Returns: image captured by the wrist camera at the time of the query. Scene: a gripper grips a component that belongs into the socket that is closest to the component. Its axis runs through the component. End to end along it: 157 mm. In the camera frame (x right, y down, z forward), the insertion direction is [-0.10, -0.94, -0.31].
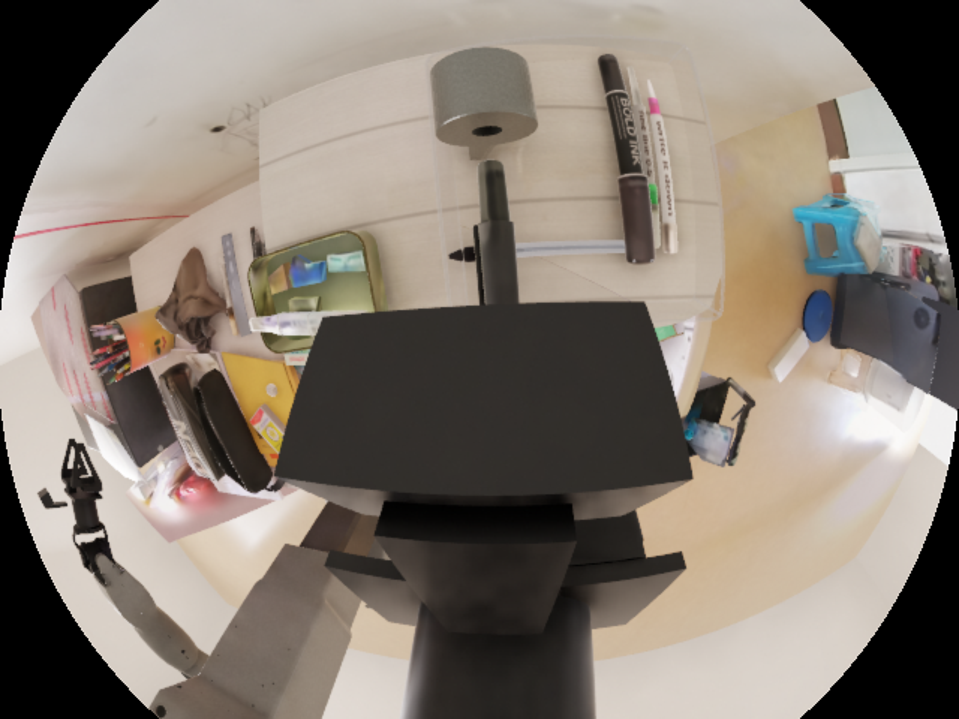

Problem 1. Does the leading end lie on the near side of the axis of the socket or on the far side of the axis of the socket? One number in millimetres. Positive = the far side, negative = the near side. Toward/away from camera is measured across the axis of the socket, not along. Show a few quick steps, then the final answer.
Leading end at [489, 162], socket at [487, 131]
Gap along the axis ≈ 14.3 mm
Pushed straight in, it lands at [486, 136]
Its miss has a component of 4.8 px to the far side
Scale that way ≈ 0.68 px/mm
Offset = 4.8 / 0.68 = 7.1 mm
Final answer: 7.1
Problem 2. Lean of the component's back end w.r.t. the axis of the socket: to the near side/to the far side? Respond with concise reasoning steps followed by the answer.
If it were straight, the component would be seen about 75° from end-on
It's seen about 68° from end-on
Its back end leans 75 - 68 = 7° to the near side, so its leading end points to the far side
Final answer: near side
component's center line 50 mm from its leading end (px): [498, 260]
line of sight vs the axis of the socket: 69 deg
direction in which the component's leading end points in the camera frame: [-0.08, -0.97, -0.21]
